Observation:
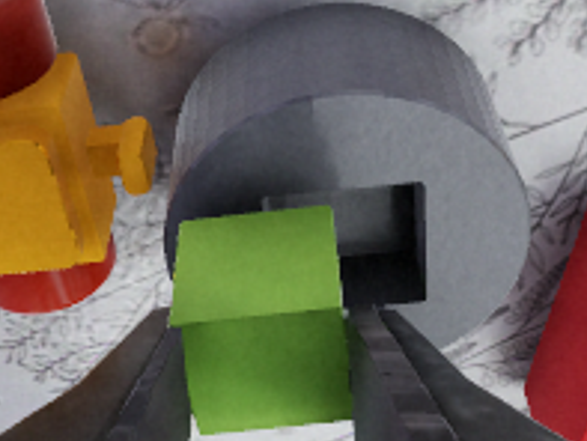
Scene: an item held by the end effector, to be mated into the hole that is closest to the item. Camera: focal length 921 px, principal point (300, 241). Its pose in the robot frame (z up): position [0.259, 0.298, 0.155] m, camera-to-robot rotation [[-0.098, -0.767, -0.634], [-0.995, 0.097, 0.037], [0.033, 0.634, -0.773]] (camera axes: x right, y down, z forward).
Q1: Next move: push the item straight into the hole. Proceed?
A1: No. Shift the item 14.4 mm right and 1.1 mm farther from the camera. Then push it straight in.
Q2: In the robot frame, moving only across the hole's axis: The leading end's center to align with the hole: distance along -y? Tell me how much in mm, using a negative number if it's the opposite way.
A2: 14.4
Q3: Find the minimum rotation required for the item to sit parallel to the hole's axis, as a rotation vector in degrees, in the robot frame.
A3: [0, -1, 0]
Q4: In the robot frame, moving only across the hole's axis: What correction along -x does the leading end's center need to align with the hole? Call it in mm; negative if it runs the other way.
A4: 1.8
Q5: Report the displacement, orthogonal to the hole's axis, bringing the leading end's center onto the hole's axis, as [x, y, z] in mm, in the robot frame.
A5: [-1.8, -14.4, 0.0]
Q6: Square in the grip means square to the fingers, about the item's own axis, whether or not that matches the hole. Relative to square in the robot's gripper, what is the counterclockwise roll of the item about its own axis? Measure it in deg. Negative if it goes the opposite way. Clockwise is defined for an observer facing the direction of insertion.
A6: 7.0
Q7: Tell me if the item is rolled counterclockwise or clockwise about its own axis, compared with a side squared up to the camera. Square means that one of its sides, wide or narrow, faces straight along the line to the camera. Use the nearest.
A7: counterclockwise
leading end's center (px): (265, 269)
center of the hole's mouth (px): (347, 252)
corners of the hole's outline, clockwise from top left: (260, 197), (425, 181), (426, 301), (279, 315)
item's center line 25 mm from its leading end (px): (266, 376)
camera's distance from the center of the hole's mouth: 16.2 cm
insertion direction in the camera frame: [-0.03, -0.63, 0.77]
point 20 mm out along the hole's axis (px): (357, 333)
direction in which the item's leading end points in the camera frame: [-0.04, -0.62, 0.78]
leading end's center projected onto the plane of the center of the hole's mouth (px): (265, 252)
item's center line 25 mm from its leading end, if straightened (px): (265, 378)
